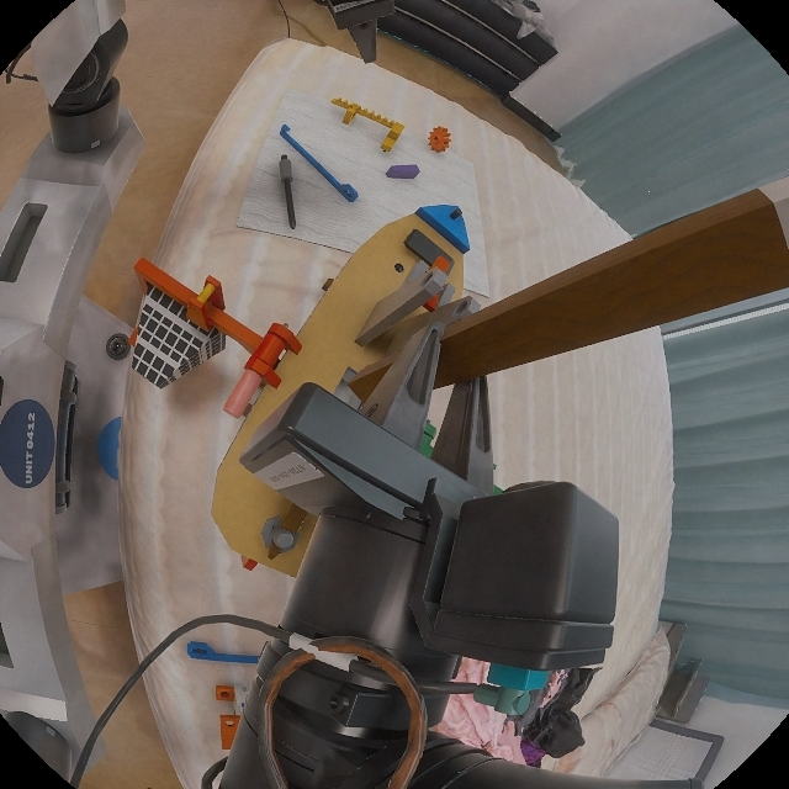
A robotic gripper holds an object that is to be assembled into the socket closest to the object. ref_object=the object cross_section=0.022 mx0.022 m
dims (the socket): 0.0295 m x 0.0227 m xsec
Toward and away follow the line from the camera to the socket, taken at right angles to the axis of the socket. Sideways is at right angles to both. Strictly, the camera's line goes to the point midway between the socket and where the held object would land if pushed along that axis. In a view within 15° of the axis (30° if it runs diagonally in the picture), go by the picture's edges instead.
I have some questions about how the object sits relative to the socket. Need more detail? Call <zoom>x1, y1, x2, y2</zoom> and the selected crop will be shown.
<zoom>290, 320, 420, 450</zoom>
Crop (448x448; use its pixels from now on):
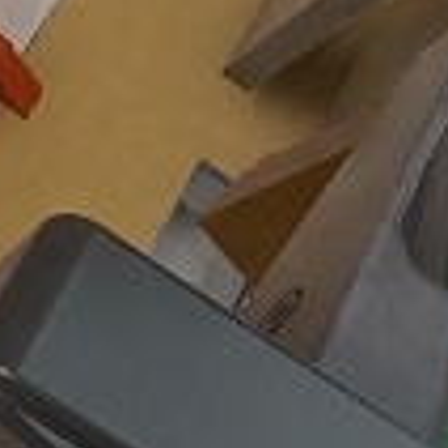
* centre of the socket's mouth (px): (214, 246)
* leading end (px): (262, 228)
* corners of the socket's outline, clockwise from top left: (201, 158), (287, 216), (227, 335), (136, 277)
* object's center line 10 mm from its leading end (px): (284, 218)
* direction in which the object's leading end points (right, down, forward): [-0.50, 0.16, 0.85]
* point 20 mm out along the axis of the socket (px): (250, 230)
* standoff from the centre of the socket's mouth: 27 mm
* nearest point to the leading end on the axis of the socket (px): (263, 225)
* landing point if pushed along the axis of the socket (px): (212, 248)
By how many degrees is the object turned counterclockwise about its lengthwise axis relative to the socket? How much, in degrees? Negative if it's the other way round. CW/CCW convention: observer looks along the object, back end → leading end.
-15.6
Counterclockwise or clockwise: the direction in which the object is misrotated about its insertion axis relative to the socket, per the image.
clockwise
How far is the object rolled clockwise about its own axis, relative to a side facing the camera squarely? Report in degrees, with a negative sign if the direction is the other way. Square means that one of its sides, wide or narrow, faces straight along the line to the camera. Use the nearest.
-21.8
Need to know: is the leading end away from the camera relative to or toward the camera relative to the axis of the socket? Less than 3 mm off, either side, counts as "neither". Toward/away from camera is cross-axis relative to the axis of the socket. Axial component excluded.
neither
